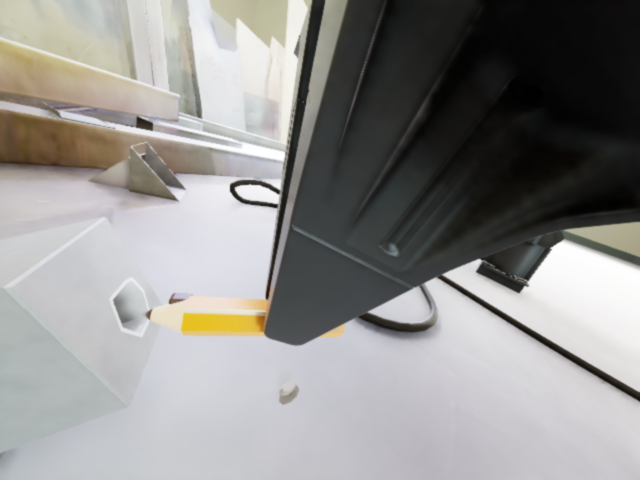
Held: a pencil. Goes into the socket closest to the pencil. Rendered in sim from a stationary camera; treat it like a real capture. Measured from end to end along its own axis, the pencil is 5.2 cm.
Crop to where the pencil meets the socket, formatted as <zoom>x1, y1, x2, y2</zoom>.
<zoom>40, 170, 300, 430</zoom>
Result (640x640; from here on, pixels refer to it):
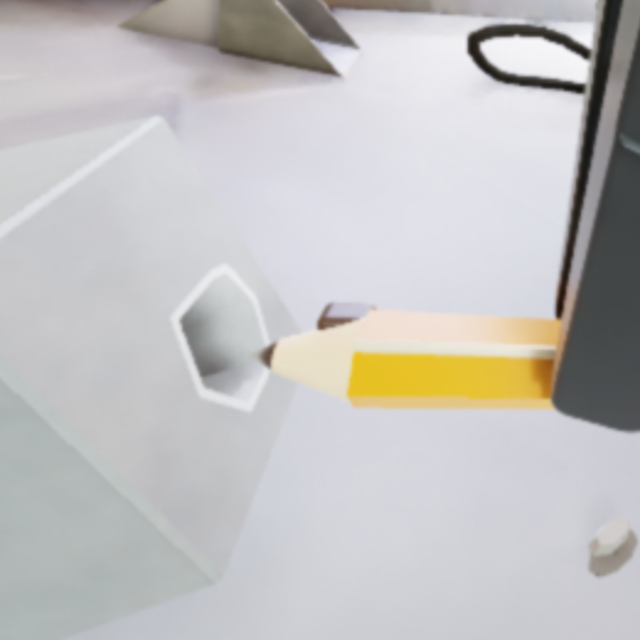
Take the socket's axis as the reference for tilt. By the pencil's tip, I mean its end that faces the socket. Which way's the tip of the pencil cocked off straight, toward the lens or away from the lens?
Toward
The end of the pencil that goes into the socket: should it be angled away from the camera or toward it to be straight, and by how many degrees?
Away from the camera, 9°
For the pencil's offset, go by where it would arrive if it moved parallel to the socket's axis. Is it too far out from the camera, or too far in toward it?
Too far in toward the camera, 4.6 mm.
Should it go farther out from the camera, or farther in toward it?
Farther out from the camera, 4.6 mm.
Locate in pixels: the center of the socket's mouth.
x=229, y=337
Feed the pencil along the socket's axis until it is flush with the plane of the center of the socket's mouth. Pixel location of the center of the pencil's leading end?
x=205, y=367
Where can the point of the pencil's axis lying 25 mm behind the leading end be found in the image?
x=511, y=363
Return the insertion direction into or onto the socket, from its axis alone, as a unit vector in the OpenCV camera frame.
[-0.95, 0.27, -0.18]
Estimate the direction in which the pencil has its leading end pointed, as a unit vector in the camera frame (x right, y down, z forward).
[-0.95, -0.13, -0.29]
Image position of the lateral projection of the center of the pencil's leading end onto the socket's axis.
x=269, y=325
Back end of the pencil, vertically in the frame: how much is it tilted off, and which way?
22°, down
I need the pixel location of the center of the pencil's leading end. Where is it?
x=248, y=354
